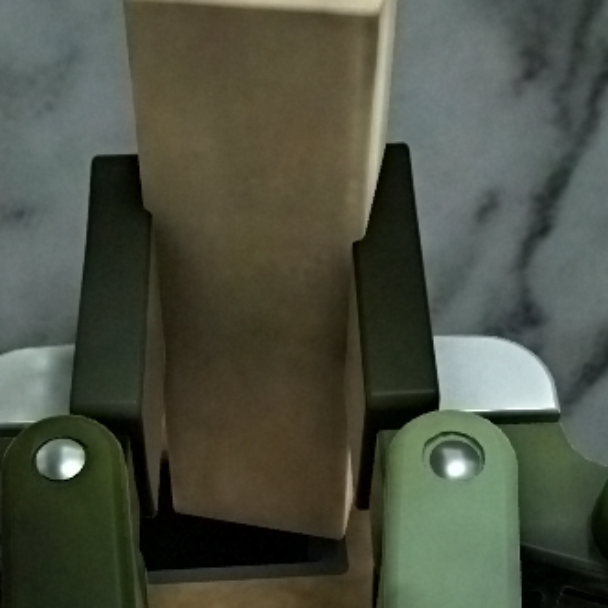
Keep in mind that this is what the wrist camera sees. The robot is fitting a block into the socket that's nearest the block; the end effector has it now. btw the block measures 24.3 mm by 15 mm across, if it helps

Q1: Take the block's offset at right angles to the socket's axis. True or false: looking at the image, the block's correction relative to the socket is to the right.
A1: False
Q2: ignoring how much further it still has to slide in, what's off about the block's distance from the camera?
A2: it's too far
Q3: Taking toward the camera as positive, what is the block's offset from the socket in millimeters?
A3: -1 mm
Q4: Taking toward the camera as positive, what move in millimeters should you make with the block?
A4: 1 mm
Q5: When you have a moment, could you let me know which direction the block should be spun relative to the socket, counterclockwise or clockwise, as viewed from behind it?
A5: Counterclockwise
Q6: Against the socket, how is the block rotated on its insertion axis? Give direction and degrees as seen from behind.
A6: Clockwise 16.0°
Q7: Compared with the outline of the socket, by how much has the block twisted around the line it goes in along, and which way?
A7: Clockwise, 16.0°.
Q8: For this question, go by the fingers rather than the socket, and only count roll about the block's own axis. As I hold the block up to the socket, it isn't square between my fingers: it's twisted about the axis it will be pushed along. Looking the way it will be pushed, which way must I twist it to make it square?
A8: Counterclockwise
